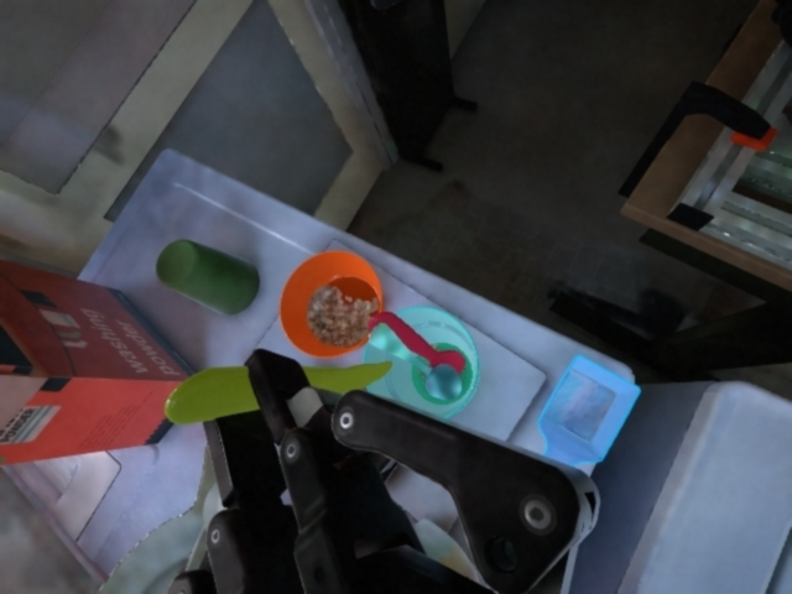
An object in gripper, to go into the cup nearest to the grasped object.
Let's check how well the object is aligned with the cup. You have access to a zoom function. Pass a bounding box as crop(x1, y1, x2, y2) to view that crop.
crop(290, 230, 570, 510)
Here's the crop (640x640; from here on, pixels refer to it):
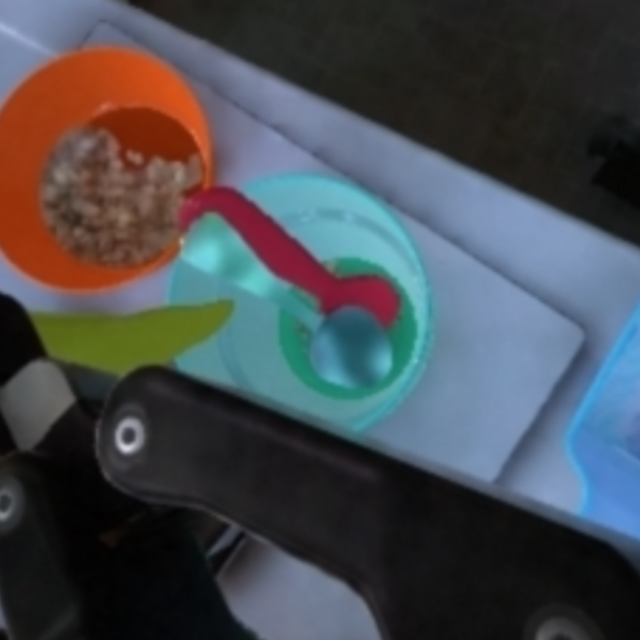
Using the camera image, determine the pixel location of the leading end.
[225, 321]
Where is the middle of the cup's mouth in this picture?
[293, 304]
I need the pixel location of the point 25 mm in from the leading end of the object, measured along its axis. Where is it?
[195, 324]
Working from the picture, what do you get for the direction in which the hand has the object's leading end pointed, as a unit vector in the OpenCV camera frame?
[0.33, 0.15, 0.93]
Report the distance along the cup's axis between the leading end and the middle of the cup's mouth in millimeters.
Hard to tell from nearly end-on: about 0 to 18 mm. A look from the side would settle it.
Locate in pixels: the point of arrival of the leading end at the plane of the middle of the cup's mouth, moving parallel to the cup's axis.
[231, 323]
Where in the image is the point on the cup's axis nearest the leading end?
[289, 303]
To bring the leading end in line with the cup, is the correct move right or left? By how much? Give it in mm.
20.7 mm right
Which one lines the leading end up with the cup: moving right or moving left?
Right
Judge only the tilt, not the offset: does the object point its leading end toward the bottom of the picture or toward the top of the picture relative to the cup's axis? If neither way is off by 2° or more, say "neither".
Up
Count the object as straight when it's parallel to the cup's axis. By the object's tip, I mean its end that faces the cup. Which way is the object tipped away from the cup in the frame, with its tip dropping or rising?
rising
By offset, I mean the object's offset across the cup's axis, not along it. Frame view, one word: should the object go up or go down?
up
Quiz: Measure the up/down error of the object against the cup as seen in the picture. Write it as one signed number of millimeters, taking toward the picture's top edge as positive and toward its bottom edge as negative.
-5.4 mm
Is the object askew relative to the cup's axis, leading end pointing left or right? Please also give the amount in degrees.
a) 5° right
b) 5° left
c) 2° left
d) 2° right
a
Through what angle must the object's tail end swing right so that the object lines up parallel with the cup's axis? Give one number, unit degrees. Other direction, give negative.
5
